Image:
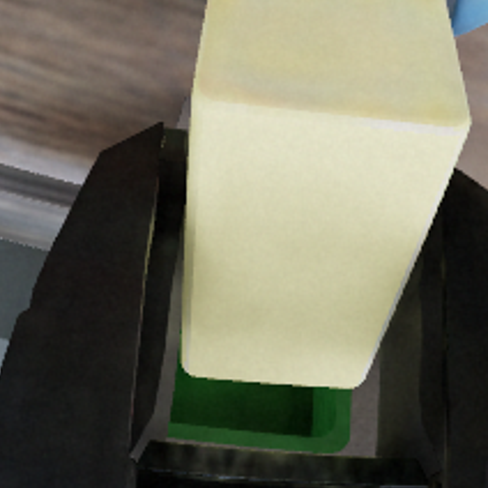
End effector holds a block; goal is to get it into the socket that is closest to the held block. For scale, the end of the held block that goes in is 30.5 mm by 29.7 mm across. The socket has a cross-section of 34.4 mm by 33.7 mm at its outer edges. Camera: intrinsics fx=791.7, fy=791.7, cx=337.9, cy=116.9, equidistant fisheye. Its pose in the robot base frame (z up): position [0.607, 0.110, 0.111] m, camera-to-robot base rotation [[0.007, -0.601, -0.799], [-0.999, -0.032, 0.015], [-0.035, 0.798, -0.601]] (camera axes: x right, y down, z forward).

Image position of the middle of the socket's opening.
(251, 345)

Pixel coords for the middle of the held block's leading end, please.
(275, 307)

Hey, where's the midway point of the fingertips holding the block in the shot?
(300, 185)

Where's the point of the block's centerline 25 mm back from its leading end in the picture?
(294, 216)

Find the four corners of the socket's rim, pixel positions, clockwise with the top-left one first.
(175, 256), (339, 275), (335, 438), (154, 420)

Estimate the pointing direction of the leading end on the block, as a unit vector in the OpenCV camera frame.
[-0.17, 0.71, 0.69]

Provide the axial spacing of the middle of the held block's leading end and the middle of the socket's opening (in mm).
22

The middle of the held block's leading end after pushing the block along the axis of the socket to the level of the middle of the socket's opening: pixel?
(262, 349)

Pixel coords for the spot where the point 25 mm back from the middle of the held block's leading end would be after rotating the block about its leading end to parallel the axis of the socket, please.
(295, 239)

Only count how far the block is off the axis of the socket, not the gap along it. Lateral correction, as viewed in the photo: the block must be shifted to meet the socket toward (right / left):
Left

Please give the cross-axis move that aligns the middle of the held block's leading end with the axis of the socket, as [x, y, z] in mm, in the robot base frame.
[0.4, 2.1, -0.4]

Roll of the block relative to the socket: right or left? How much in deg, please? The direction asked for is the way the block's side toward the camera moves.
1.4 degrees right

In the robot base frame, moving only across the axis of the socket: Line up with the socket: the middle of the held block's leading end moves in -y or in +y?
+y

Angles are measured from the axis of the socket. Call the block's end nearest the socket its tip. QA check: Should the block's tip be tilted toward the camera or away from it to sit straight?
The tip should be tilted 8.8° away from the camera.

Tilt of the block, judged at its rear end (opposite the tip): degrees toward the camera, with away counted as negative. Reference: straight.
-8.8°

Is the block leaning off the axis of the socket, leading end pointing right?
Yes

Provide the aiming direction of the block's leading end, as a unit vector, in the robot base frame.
[-0.97, 0.16, 0.16]
